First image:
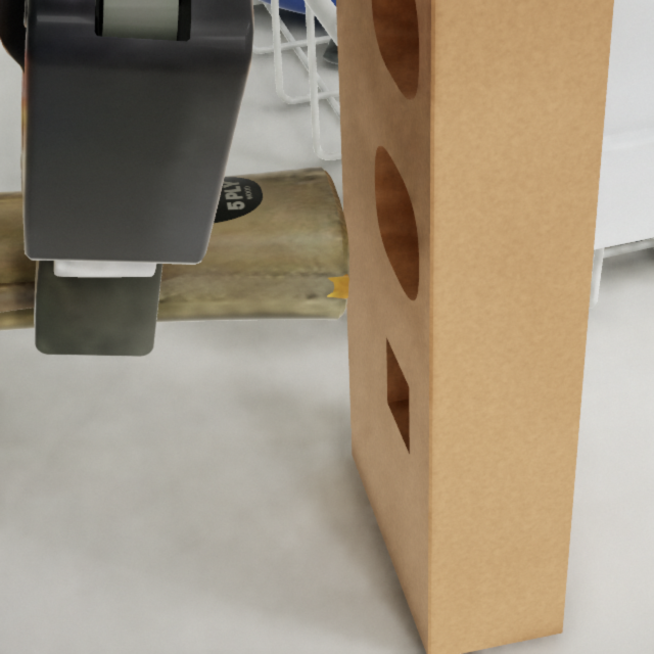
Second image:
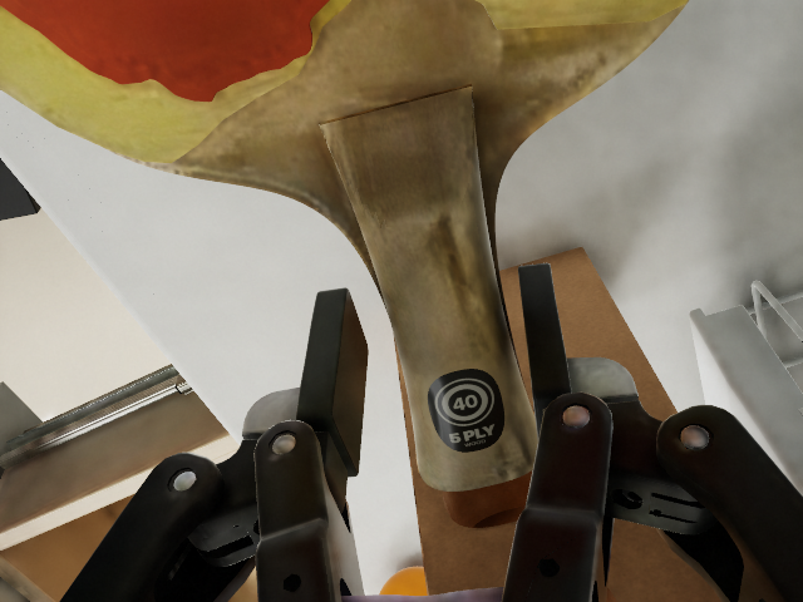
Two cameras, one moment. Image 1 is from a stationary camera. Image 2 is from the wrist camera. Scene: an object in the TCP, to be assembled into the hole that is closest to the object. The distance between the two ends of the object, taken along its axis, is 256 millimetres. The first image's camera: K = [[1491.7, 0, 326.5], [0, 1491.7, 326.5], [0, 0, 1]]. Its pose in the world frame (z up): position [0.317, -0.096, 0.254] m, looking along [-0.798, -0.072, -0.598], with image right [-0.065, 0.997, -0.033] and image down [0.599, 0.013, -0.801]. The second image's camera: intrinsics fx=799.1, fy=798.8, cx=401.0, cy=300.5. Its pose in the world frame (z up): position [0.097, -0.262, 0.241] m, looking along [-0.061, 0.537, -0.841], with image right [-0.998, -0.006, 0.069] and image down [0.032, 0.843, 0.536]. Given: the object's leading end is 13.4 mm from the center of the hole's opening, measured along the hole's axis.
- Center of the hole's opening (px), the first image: (396, 222)
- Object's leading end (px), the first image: (337, 242)
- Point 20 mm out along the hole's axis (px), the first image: (301, 237)
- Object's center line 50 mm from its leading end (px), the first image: (87, 252)
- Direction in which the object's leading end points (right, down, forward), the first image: [0.99, -0.05, 0.14]
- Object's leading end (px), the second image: (480, 452)
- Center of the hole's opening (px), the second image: (505, 483)
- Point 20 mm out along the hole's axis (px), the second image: (488, 430)
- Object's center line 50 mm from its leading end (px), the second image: (449, 306)
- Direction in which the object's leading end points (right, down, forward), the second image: [0.20, 0.77, 0.60]
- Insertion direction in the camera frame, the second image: [0.28, 0.80, 0.53]
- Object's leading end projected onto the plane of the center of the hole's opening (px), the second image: (491, 486)
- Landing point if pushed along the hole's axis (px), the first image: (400, 232)
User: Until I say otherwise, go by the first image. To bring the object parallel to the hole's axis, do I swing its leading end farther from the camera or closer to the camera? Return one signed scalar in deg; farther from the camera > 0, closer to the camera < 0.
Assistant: 1
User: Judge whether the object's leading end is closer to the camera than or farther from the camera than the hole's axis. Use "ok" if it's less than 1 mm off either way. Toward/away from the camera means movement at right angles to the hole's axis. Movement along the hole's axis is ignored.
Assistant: Closer
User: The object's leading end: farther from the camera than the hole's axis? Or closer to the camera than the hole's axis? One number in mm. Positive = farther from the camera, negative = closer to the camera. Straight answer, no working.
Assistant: -3.3
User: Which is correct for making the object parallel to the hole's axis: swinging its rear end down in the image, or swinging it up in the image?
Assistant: Down
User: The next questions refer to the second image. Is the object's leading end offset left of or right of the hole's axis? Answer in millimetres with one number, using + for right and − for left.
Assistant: -3.9
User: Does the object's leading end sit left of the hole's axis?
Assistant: Yes
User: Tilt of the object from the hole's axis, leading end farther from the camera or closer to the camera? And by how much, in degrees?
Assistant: Farther, 5°
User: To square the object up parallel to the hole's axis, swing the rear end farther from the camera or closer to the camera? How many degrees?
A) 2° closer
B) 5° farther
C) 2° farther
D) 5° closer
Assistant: B
